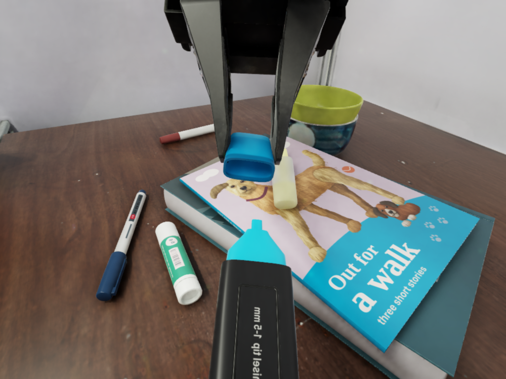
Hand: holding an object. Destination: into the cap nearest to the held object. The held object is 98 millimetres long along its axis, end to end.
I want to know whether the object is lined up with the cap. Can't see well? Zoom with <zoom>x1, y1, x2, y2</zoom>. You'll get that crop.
<zoom>130, 90, 330, 290</zoom>
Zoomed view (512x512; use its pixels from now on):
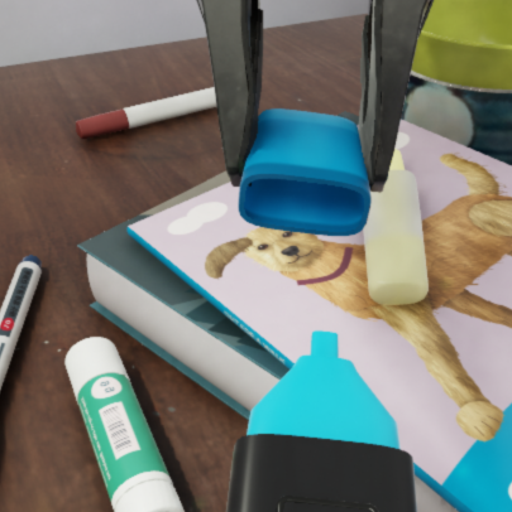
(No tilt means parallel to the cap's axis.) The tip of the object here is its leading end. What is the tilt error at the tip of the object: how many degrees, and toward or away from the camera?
8° toward the camera
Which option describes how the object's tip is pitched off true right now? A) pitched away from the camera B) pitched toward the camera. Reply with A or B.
B
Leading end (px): (324,331)
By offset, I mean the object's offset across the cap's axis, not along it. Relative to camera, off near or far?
Far
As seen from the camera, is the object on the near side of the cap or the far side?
far
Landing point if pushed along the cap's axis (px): (324,236)
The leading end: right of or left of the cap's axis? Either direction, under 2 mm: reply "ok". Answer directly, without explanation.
Right
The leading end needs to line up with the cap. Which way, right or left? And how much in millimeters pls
Left, 4.2 mm
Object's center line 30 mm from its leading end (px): (321,490)
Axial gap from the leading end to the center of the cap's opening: 29.4 mm
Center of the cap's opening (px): (304,205)
